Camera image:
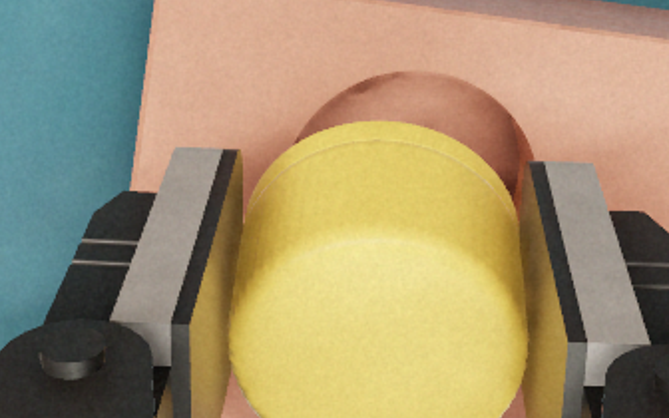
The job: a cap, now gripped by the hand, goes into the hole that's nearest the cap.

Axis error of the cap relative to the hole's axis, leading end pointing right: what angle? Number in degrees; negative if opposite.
11
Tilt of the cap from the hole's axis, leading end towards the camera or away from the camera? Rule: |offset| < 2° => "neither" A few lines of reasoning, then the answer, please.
Leading end at (380, 240)
20 mm back along its center line: (376, 358)
If it were straight, that would be at (402, 313)
The difference has a component of 37.6 px away from the camera
At about 9.51 px/mm, that's 37.6 / 9.51 = 4.0 mm
Its rear end leans asin(4.0 / 20) = 12° that way, so its leading end points towards the camera
So: towards
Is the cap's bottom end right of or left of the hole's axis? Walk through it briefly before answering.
Leading end at (380, 240), hole at (410, 197)
Gap along the axis ≈ 15.6 mm
Pushed straight in, it lands at (367, 194)
Its miss has a component of 39.7 px left
Scale that way ≈ 8.23 px/mm
Offset = 39.7 / 8.23 = 4.8 mm
So: left
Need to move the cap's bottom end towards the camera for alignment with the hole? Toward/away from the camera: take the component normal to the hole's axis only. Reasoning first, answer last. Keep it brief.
Leading end at (380, 240), hole at (410, 197)
Gap along the axis ≈ 15.6 mm
Pushed straight in, it lands at (367, 194)
Its miss has a component of 16.0 px towards the camera
Scale that way ≈ 7.81 px/mm
Offset = 16.0 / 7.81 = 2.0 mm
So: no
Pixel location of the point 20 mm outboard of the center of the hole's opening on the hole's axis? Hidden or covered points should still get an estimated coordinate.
(433, 257)
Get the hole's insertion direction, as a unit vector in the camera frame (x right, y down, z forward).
[-0.07, -0.20, 0.98]
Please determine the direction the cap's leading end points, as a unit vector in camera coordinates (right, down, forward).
[0.05, -0.43, 0.90]
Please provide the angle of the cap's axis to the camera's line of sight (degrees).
35°
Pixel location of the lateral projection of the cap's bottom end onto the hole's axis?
(427, 243)
